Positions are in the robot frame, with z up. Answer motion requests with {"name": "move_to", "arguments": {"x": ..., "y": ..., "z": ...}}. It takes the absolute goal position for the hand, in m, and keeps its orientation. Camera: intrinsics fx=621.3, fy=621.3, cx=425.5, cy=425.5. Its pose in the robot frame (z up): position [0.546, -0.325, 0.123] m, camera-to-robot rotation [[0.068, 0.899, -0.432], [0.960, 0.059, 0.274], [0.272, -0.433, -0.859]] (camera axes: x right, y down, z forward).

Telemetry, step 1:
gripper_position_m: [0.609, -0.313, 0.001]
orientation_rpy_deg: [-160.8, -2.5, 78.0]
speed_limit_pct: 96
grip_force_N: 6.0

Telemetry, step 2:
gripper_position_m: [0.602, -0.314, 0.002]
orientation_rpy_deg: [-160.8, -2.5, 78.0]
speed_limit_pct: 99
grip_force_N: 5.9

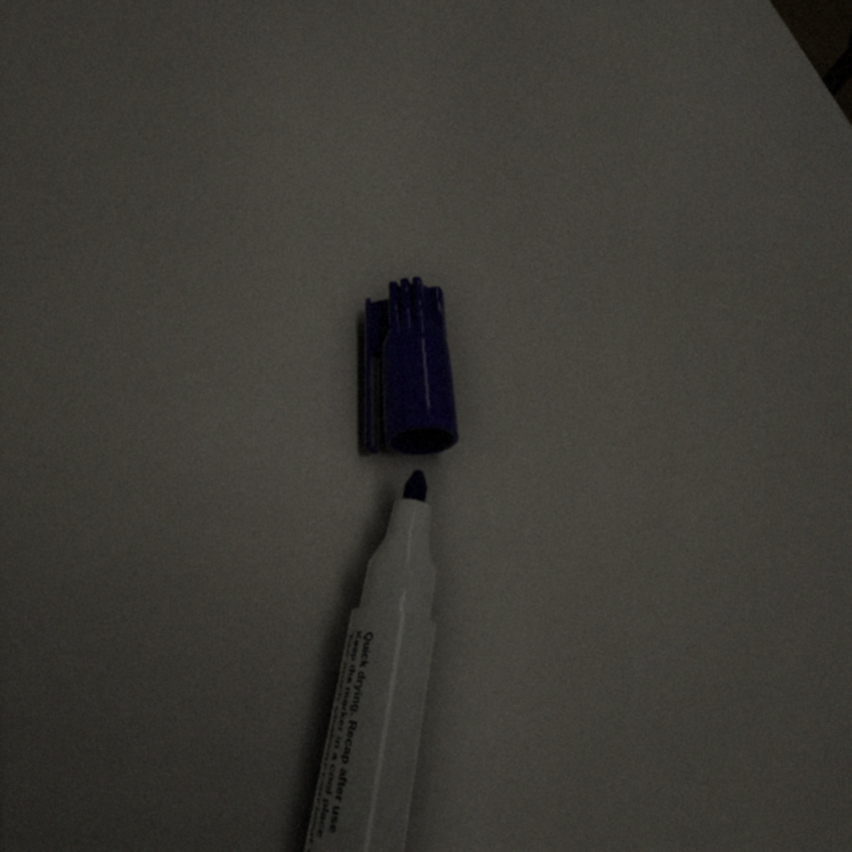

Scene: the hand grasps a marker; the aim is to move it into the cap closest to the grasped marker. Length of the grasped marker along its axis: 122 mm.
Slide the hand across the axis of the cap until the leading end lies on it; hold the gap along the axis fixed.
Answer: {"name": "move_to", "arguments": {"x": 0.602, "y": -0.311, "z": -0.003}}
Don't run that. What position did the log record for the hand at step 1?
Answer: [0.609, -0.313, 0.001]
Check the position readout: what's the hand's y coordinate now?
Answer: -0.314 m
